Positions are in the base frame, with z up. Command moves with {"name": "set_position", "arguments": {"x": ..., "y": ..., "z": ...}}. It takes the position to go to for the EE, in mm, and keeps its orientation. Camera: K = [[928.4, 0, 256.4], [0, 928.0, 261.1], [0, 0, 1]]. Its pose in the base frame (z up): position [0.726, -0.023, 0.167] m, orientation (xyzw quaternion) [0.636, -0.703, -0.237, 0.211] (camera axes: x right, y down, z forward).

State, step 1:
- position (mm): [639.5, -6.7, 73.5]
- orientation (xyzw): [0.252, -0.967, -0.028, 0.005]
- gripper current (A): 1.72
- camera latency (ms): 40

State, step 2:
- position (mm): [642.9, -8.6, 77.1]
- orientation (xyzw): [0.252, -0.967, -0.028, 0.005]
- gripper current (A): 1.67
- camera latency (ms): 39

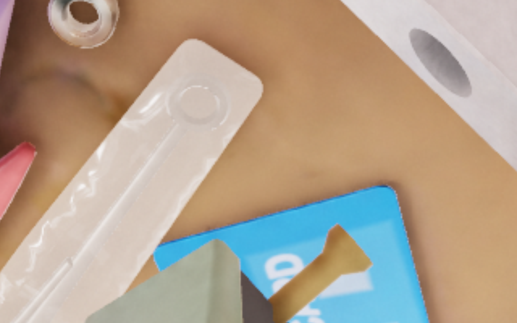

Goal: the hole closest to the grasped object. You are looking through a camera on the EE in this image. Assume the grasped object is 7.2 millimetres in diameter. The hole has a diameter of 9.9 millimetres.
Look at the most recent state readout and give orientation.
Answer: [0.252, -0.967, -0.028, 0.005]
